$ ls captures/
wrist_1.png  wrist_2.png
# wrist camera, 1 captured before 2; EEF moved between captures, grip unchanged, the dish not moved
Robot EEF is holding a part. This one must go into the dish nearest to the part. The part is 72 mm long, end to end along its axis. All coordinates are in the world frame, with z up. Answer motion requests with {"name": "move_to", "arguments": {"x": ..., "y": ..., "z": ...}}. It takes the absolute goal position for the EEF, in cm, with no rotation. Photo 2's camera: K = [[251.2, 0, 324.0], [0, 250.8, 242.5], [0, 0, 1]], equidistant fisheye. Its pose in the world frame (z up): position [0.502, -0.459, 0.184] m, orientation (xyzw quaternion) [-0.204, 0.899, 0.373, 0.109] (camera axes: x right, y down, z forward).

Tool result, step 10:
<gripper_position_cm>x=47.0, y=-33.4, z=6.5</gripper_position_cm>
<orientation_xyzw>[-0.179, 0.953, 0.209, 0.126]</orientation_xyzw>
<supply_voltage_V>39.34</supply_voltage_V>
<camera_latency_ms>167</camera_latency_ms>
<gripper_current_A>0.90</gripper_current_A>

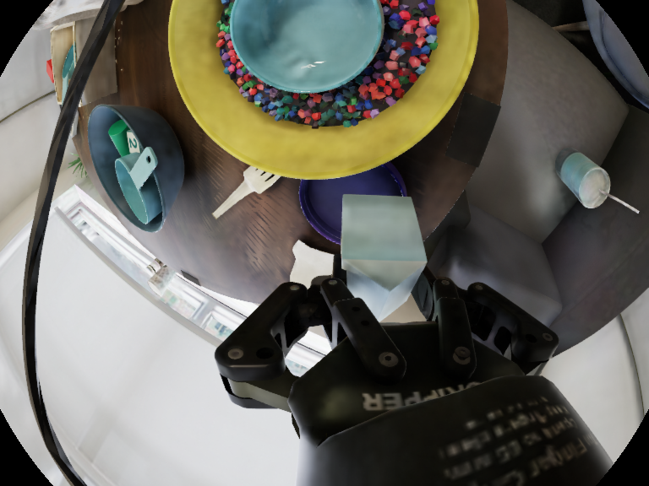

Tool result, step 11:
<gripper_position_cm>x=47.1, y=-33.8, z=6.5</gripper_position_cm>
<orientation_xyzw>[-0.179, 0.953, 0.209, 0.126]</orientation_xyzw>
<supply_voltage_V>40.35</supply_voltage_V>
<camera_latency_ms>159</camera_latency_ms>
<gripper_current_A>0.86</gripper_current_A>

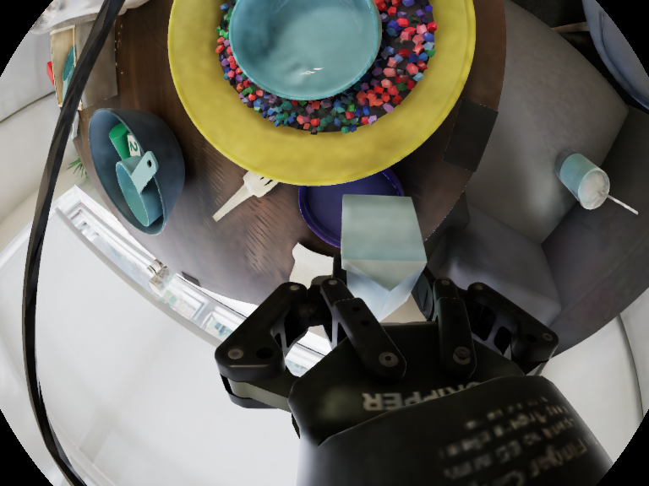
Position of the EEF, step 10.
x=47.0, y=-33.4, z=6.5
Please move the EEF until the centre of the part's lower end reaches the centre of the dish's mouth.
{"name": "move_to", "arguments": {"x": 49.2, "y": -32.6, "z": 5.1}}
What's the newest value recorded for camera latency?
159 ms
